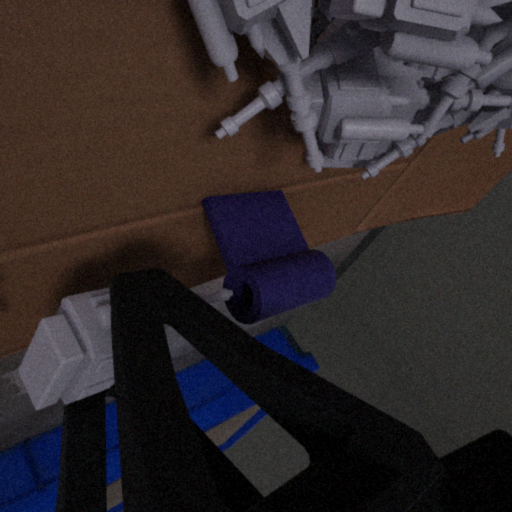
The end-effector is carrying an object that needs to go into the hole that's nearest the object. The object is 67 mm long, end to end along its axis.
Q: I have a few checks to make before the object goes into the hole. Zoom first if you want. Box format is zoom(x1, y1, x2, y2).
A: zoom(160, 240, 260, 340)
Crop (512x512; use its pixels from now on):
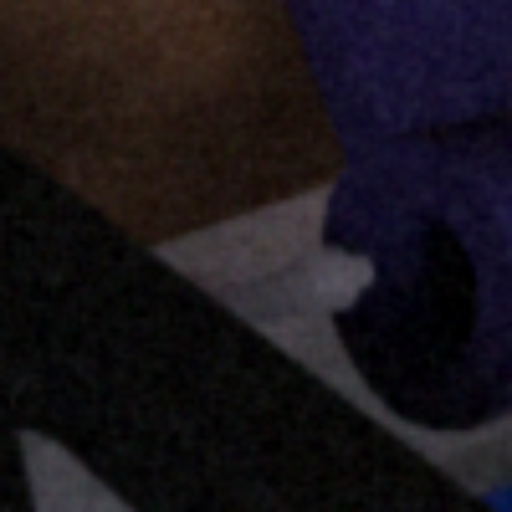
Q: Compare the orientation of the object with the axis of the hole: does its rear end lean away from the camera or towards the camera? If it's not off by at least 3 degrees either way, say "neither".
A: Towards
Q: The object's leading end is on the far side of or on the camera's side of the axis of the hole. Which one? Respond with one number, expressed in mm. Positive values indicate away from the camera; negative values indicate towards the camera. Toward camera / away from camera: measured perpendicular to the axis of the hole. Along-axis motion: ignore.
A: 2.7
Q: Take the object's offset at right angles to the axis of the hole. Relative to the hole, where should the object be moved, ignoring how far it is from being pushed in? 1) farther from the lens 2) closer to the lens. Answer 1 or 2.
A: 2
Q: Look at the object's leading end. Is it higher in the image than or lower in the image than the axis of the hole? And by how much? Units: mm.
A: 2.0 mm higher
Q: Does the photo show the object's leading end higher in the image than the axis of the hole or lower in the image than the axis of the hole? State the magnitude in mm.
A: 2.0 mm higher
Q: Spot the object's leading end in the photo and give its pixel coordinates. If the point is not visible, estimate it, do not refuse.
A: [361, 270]
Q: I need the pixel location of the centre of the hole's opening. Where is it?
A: [417, 285]
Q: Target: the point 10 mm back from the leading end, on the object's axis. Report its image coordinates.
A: [251, 301]
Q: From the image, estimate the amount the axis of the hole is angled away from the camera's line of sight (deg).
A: 50
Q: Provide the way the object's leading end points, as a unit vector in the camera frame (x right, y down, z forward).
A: [0.66, -0.14, 0.74]
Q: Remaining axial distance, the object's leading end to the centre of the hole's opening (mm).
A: 2.0 mm
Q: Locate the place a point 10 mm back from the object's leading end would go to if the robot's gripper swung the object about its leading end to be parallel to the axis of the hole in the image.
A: [242, 303]
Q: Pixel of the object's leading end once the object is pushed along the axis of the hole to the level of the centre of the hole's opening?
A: [384, 263]
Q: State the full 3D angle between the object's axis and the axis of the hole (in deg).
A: 5
